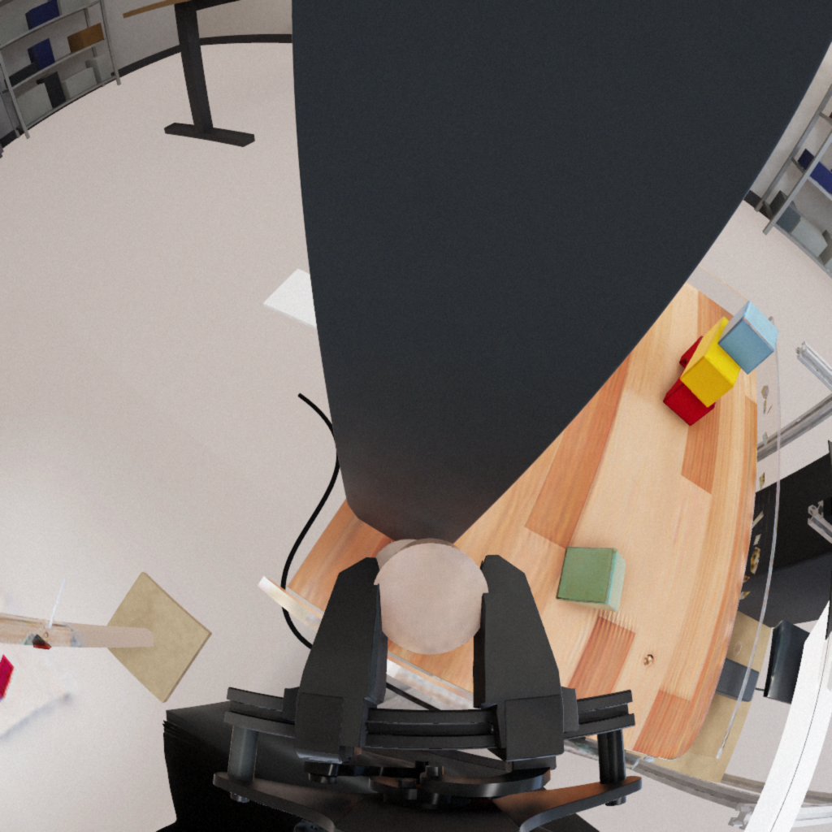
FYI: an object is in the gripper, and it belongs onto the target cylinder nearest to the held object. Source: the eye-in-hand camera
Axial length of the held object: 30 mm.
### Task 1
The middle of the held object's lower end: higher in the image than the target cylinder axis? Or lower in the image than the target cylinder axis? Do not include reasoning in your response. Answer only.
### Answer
Lower
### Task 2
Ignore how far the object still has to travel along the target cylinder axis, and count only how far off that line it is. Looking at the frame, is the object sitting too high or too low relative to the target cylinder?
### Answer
Too low
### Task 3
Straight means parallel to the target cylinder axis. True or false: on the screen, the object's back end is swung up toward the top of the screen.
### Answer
False
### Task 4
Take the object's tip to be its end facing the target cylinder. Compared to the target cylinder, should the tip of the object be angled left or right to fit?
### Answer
Left.
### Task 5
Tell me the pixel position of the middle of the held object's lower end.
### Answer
(430, 582)
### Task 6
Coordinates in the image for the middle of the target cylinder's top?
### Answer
(409, 578)
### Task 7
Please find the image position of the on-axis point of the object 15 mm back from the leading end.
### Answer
(430, 590)
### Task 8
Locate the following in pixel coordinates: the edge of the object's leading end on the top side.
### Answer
(429, 538)
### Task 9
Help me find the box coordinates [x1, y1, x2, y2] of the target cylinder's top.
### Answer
[367, 538, 450, 619]
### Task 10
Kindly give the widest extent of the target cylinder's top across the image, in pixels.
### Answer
83
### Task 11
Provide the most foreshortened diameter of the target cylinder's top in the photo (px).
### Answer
80
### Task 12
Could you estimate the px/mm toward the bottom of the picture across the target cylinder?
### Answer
2.8
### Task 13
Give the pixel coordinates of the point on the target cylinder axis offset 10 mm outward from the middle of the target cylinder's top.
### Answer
(412, 576)
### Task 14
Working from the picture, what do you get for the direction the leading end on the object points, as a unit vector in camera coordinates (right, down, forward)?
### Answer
[0.03, 0.26, 0.97]
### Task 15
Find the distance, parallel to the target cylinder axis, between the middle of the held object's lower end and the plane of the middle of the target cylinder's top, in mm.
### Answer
Hard to tell when looking along the axis: about 11 to 26 mm. A side view would help.
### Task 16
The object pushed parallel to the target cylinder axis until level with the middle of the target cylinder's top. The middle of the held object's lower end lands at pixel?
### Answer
(423, 585)
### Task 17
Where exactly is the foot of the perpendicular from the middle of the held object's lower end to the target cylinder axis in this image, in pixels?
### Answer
(414, 574)
